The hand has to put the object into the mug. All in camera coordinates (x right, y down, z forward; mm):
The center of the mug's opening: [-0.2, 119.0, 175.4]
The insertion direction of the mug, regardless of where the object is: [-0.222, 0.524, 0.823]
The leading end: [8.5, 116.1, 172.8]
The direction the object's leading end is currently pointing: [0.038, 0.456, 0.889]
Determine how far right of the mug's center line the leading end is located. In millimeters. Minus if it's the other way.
+7.7

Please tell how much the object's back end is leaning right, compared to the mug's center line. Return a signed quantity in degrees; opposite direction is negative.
-15

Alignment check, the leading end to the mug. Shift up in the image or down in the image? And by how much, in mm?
Down, 1.1 mm

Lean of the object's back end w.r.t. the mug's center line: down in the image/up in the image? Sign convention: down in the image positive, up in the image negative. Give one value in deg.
+5
